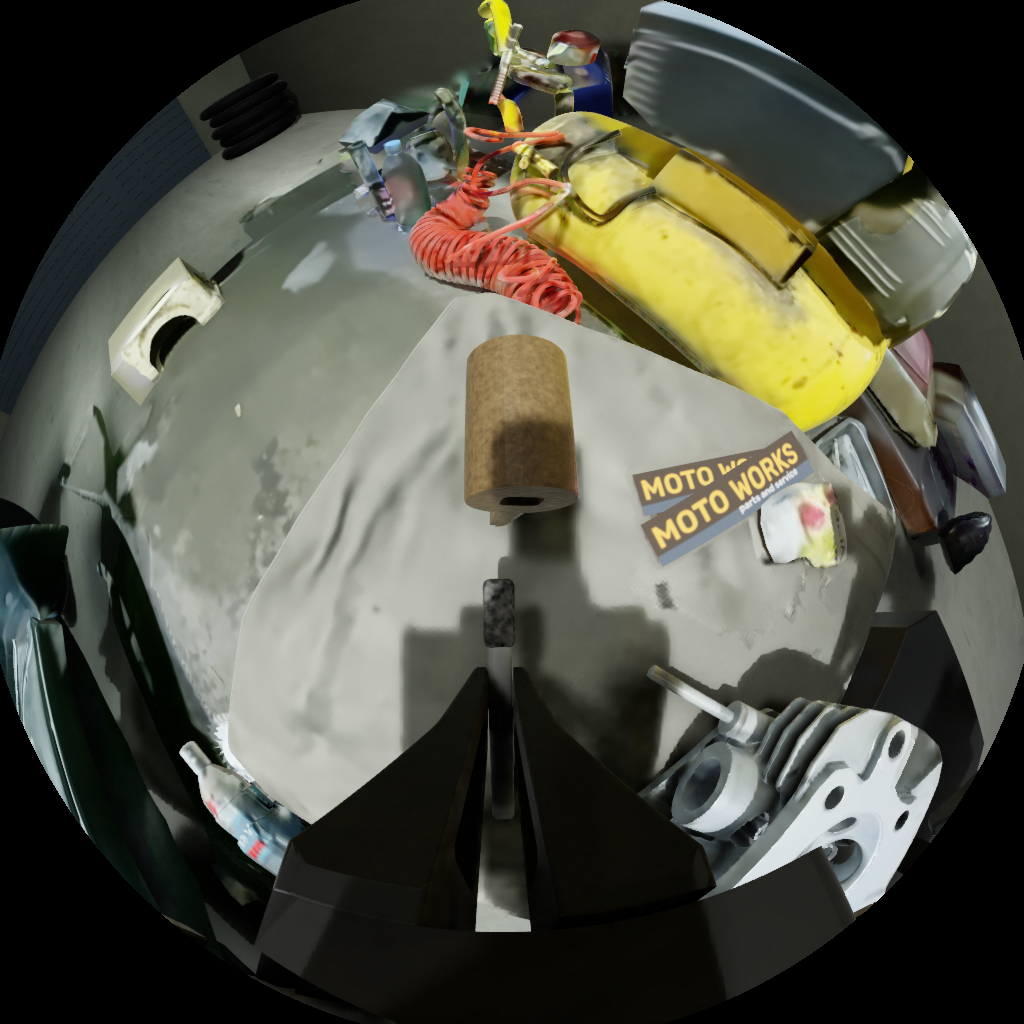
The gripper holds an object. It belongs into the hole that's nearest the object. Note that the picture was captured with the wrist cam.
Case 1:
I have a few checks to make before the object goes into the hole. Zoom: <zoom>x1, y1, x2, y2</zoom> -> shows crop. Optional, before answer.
<zoom>380, 470, 660, 750</zoom>
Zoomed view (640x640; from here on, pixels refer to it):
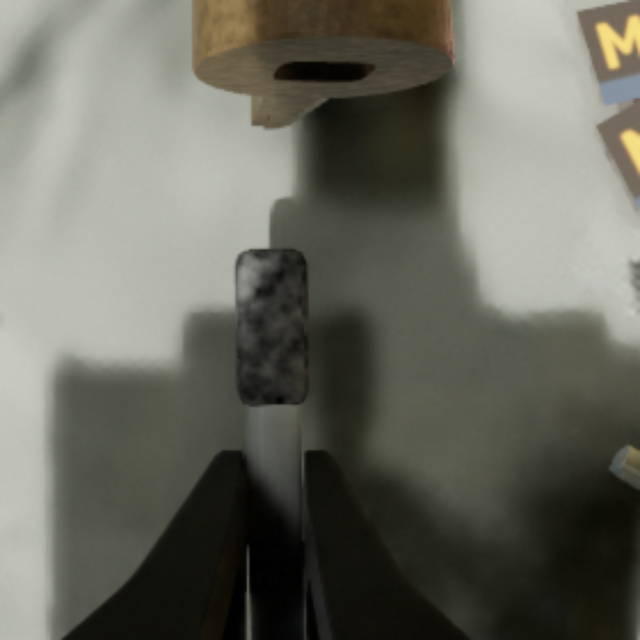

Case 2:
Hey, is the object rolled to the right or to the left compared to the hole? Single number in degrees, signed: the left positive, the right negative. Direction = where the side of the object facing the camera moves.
4.3

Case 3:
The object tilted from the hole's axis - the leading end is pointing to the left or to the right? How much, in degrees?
0.6 degrees right

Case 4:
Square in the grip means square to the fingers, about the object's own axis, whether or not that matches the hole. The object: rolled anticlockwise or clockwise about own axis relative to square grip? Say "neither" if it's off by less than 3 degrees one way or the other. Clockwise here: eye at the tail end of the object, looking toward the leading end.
Clockwise

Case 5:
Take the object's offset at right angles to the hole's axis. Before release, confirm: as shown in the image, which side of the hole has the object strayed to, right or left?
Left

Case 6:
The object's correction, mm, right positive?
7.3 mm

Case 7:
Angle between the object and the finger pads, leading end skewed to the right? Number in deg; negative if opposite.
-0.2

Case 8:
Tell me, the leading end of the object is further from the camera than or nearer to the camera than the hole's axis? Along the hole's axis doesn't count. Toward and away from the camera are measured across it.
Further

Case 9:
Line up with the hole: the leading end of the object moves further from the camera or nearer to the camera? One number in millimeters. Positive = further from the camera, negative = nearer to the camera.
-4.2

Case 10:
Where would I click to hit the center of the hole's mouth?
(323, 72)

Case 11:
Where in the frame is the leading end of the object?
(270, 248)

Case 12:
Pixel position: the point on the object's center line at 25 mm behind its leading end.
(273, 442)

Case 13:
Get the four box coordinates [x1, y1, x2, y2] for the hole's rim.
[273, 61, 375, 81]

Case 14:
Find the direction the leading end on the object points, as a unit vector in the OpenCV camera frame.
[-0.02, -0.98, 0.20]

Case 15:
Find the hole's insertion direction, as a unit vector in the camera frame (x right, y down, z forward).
[-0.03, -0.98, 0.21]

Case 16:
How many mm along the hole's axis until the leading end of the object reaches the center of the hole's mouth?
21.8 mm

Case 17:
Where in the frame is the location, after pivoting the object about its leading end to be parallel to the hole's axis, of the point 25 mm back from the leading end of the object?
(275, 443)

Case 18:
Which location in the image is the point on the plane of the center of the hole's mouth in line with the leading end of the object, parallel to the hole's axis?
(266, 81)
